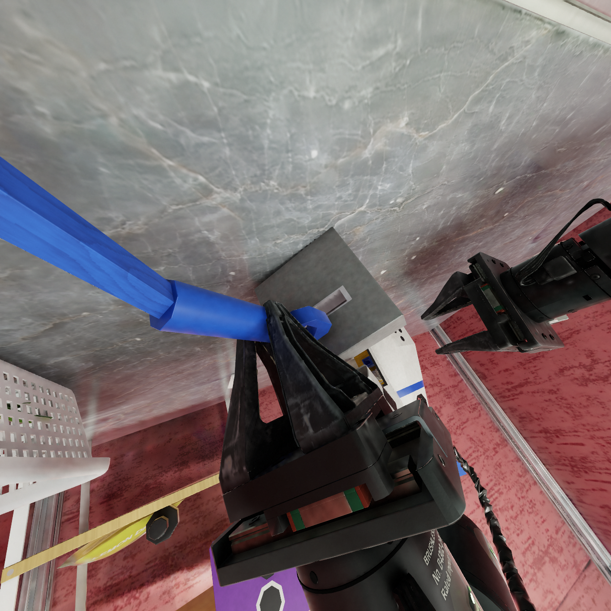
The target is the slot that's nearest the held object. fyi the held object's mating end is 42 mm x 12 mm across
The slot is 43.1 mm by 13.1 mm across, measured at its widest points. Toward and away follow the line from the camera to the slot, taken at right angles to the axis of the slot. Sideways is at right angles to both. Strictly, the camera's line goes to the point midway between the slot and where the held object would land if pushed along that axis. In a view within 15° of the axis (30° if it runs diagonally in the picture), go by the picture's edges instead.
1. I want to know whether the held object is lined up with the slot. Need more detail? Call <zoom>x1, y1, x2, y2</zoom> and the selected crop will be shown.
<zoom>130, 170, 420, 460</zoom>
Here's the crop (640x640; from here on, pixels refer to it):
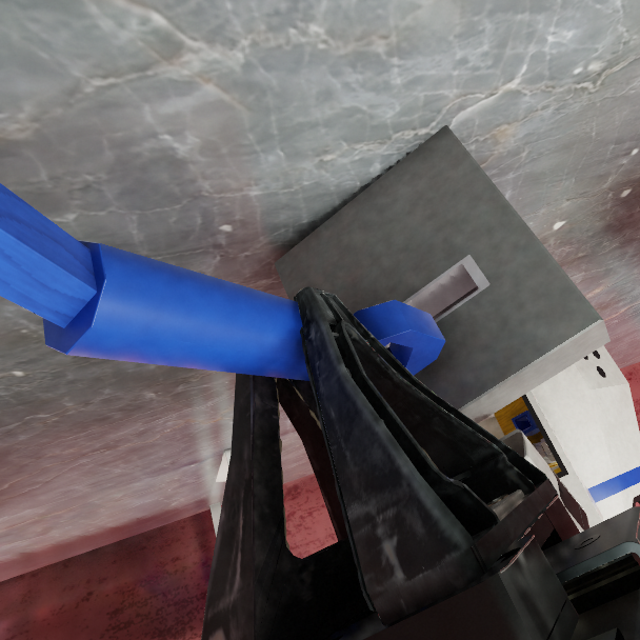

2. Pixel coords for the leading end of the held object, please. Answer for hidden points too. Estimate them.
[405, 362]

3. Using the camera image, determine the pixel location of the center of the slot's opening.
[425, 307]

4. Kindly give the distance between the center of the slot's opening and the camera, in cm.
19.3 cm

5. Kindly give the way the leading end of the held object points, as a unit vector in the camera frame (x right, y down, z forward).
[0.53, 0.21, 0.82]

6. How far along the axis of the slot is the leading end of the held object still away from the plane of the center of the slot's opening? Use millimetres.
6 mm

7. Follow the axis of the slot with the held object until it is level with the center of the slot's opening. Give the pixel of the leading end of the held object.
[411, 365]

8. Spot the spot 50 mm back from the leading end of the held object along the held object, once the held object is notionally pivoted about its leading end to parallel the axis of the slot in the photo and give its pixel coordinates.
[332, 332]

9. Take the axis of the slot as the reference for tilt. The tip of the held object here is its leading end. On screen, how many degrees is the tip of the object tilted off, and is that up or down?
6°, up

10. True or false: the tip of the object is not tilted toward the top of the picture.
False

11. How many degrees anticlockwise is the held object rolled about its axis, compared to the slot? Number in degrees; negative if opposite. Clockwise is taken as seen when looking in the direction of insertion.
-1

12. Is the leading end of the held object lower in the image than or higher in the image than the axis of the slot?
lower

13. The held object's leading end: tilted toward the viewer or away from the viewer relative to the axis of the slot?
toward

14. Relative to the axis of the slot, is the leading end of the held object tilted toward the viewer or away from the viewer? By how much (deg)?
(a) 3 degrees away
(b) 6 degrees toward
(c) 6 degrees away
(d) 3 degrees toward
d
